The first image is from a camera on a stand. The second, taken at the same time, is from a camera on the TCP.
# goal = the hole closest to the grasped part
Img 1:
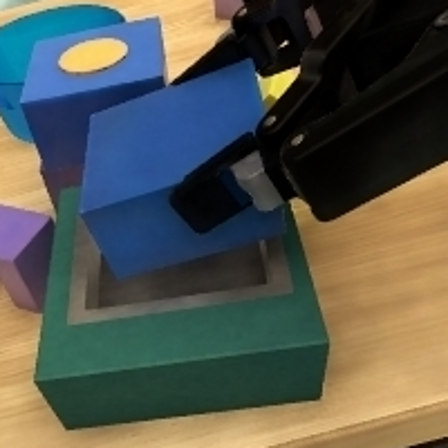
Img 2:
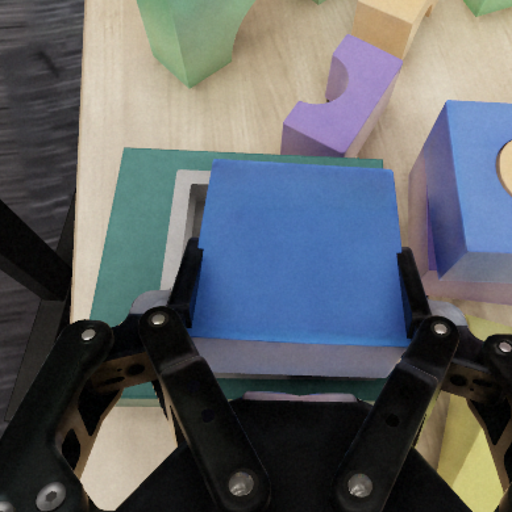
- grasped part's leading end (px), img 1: (194, 205)
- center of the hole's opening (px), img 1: (173, 236)
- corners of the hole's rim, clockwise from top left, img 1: (92, 199), (250, 172), (274, 283), (83, 310)
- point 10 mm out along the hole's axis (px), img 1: (169, 218)
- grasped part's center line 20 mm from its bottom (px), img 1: (181, 167)
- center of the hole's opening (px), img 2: (271, 266)
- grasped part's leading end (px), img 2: (296, 287)
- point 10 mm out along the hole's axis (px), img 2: (271, 258)
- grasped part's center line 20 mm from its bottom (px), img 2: (299, 264)
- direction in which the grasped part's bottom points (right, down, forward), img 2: [-0.08, 0.57, 0.82]
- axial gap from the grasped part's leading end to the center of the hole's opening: 7 mm
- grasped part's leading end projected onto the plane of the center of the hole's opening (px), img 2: (296, 291)
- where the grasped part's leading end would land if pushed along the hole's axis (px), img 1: (195, 217)
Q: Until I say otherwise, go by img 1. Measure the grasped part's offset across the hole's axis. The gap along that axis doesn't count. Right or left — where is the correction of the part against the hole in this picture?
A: Left
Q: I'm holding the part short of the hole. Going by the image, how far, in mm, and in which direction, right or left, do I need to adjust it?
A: 12 mm, left
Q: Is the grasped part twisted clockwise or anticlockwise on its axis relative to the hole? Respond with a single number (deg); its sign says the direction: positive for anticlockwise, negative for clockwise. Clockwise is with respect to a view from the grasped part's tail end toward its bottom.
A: -1
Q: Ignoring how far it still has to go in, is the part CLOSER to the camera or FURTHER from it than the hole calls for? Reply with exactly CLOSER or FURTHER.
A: FURTHER
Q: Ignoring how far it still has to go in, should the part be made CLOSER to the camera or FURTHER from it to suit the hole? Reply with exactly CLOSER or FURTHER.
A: CLOSER
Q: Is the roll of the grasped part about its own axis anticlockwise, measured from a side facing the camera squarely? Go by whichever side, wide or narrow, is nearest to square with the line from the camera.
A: no
